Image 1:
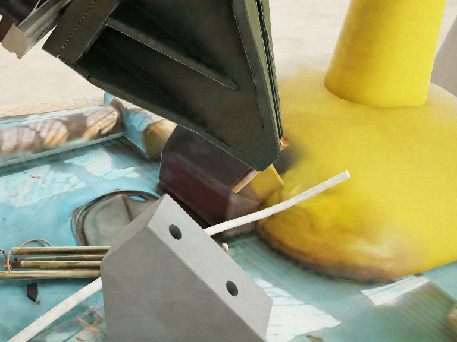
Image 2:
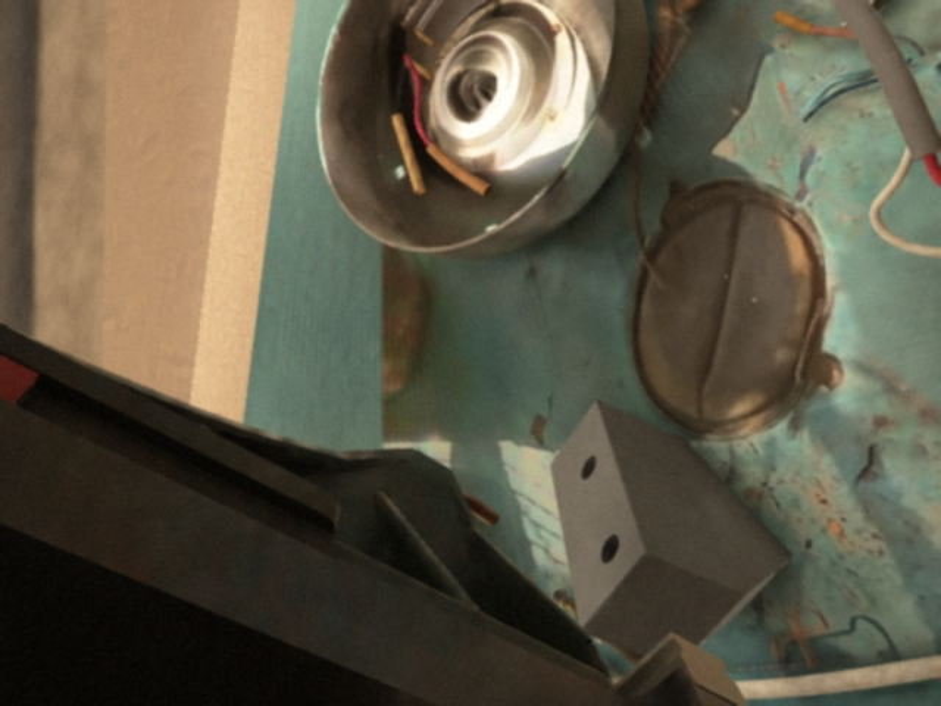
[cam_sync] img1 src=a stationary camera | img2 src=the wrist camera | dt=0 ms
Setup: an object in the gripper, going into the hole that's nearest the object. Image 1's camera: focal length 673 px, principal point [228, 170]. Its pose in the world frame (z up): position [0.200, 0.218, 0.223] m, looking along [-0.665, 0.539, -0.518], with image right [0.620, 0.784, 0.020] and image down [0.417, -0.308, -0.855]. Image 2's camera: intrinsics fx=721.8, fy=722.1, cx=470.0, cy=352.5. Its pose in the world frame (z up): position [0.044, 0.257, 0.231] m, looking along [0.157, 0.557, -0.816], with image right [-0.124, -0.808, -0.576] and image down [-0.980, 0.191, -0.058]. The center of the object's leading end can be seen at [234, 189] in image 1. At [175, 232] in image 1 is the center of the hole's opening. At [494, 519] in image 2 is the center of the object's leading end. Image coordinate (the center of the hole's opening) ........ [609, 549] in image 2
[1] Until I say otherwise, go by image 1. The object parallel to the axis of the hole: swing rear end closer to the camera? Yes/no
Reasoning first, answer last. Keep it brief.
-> If it were straight, the object would be seen about 65° from end-on
It's seen about 51° from end-on
Its rear end leans 65 - 51 = 14° closer to the camera, so its leading end points farther from the camera
So: no
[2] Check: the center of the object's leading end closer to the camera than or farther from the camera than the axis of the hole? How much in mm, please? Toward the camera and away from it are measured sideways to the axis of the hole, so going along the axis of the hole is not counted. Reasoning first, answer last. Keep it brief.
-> Image 1: leading end at [234, 189], hole at [175, 232]
Image 2: leading end at [494, 519], hole at [609, 549]
Let g be the gap along the axis, d the offset away from image 1's camera, and s the offset downward in image 1
s ≈ 1.1 mm
In image 1 it looks 28.0 mm out along the axis: 0.86 g + 0.52 d = 28.0
In image 2 it looks 4.0 mm across the axis (down is positive): 0.67 d - 0.74 s = 4.0
Solving: g = 28.2 mm, d = 7.2 mm
So: 7.2 mm farther
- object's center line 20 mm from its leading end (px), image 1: [264, 160]
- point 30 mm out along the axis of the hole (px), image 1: [229, 189]
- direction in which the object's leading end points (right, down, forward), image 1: [-0.56, 0.56, 0.62]
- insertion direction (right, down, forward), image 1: [-0.71, 0.57, 0.41]
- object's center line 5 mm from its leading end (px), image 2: [479, 511]
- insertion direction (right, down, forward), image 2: [0.88, 0.41, 0.23]
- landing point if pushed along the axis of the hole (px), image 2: [593, 559]
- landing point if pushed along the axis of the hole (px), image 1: [184, 228]
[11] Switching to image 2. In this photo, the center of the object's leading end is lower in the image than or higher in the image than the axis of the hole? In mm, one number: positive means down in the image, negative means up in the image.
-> 3.9
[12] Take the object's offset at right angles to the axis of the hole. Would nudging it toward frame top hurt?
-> No
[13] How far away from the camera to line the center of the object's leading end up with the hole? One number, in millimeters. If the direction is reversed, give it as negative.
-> -6.2
